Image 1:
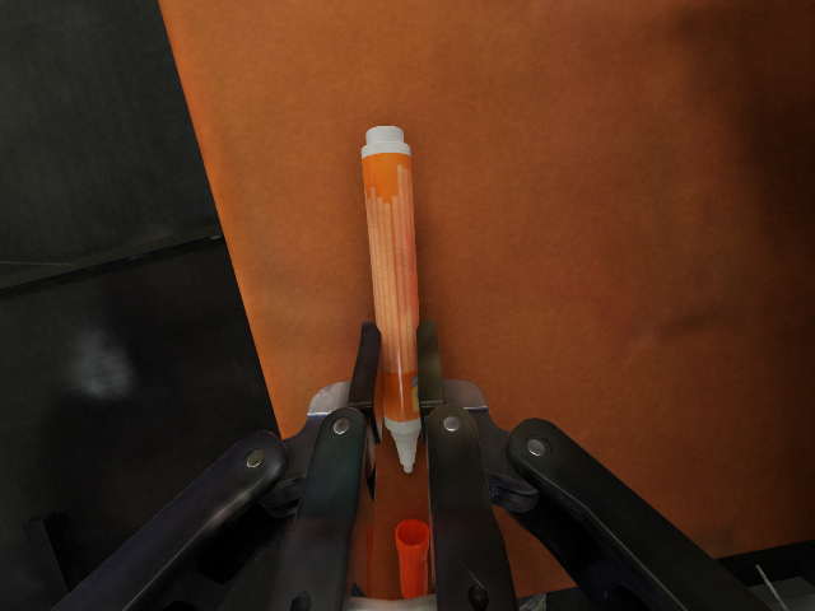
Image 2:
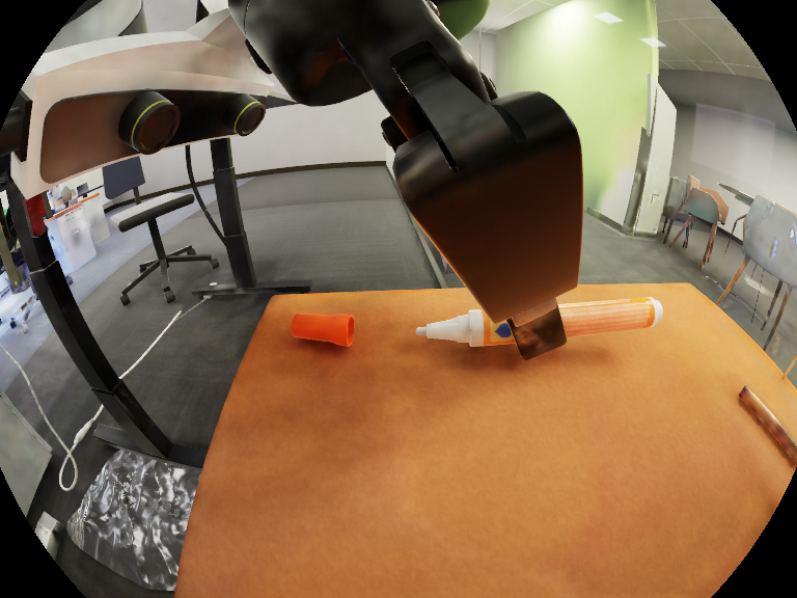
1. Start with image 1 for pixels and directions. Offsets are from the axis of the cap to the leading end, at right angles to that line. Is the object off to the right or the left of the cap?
It's off to the left.
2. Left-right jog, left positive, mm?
-0.9 mm
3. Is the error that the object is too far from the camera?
No
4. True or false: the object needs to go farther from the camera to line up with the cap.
True
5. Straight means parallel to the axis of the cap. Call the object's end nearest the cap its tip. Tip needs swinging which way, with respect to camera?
Toward the camera.
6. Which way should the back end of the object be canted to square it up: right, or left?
It should be canted right.
